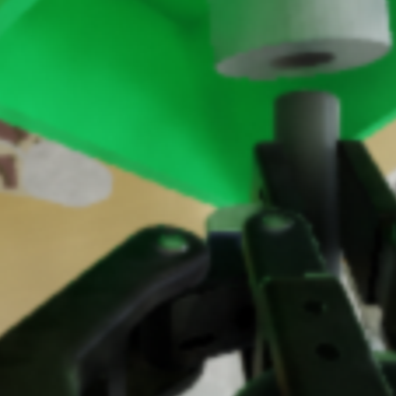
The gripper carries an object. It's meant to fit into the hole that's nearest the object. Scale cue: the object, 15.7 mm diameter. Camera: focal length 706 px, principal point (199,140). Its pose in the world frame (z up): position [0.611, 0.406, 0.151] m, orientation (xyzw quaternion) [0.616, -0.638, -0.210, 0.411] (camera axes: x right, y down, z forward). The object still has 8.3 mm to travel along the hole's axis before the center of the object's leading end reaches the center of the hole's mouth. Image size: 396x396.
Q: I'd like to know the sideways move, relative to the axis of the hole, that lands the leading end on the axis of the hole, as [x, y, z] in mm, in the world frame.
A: [1.8, 0.9, 1.0]
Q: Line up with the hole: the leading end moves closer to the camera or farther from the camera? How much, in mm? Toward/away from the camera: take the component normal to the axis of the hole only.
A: Can't tell exactly from this view: somewhere between 15.0 mm closer and 3.0 mm farther. I'd look again from closer, or from another side.
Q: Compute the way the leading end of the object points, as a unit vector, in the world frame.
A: [0.46, -0.21, -0.86]
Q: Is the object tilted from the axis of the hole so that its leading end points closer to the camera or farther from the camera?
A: farther
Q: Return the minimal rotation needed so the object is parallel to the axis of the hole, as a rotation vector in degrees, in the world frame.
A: [5, -3, 4]
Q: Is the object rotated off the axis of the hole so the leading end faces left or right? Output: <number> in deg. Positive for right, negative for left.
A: 5
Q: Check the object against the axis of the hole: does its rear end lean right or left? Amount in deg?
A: 5° left
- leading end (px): (305,96)
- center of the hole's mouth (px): (301,61)
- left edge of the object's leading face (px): (272,97)
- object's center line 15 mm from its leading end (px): (305,157)
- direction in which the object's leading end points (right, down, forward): [0.01, -0.98, 0.18]
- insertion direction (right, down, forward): [-0.08, -0.99, 0.11]
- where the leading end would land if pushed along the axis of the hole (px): (301,62)
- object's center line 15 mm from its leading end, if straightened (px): (311,157)
